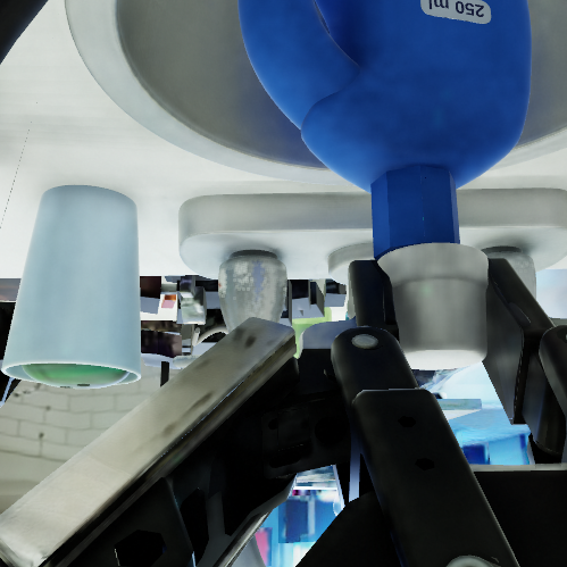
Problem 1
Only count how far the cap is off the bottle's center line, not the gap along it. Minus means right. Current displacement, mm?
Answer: -3.0 mm
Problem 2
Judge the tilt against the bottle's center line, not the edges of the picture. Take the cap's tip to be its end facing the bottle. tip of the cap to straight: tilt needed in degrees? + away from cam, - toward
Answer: -2°
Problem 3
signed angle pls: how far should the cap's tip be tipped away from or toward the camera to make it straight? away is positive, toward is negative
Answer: -2°
